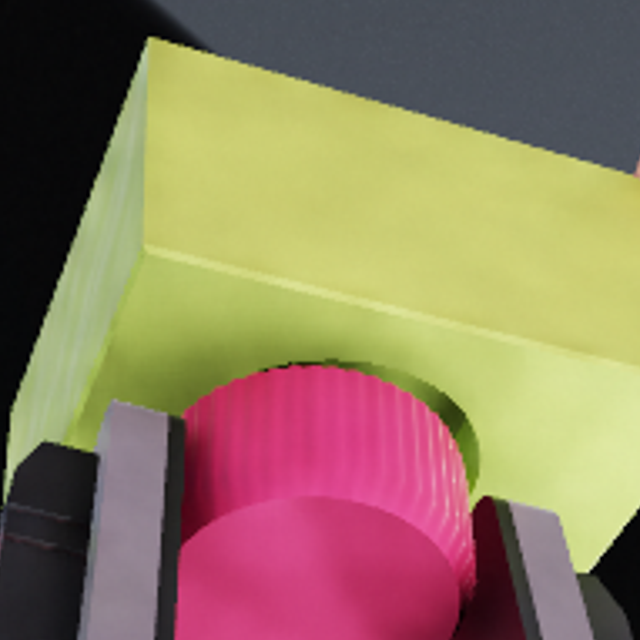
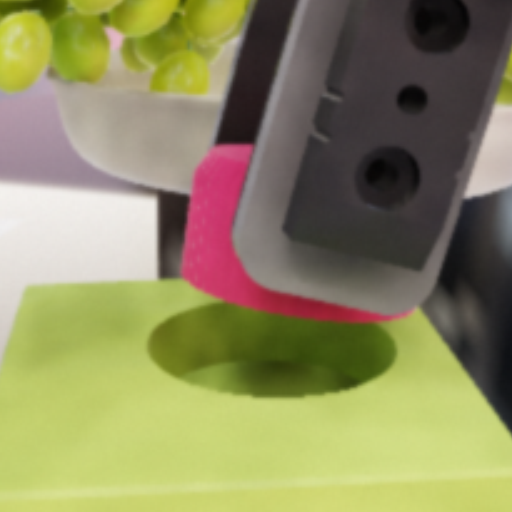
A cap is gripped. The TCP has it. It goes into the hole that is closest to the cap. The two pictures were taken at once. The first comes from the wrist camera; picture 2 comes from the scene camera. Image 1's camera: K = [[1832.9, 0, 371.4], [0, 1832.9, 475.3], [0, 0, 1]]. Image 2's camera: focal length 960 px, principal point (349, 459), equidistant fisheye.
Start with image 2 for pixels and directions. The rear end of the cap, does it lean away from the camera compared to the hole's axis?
Yes
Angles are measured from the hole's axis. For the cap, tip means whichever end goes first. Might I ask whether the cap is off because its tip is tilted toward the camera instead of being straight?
Yes
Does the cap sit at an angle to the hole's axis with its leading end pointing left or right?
Left
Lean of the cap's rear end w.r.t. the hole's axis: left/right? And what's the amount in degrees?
Right, 6°
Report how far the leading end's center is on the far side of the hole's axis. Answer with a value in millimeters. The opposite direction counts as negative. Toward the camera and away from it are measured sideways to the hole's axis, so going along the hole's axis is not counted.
3.8
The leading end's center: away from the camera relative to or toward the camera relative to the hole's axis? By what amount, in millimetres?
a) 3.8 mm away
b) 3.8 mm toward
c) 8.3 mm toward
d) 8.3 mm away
a
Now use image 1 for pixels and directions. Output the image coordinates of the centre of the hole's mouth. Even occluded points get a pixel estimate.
(323, 470)
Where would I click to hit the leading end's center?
(308, 490)
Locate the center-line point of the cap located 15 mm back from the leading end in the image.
(309, 600)
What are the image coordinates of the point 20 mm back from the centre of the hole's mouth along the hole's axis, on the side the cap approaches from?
(332, 632)
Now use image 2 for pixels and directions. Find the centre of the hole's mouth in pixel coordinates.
(272, 342)
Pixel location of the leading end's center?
(299, 285)
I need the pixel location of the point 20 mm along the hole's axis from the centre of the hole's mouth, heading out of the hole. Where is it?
(277, 189)
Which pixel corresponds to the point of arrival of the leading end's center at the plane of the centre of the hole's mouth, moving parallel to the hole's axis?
(297, 331)
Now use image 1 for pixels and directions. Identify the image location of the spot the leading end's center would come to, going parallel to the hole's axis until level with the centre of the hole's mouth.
(306, 440)
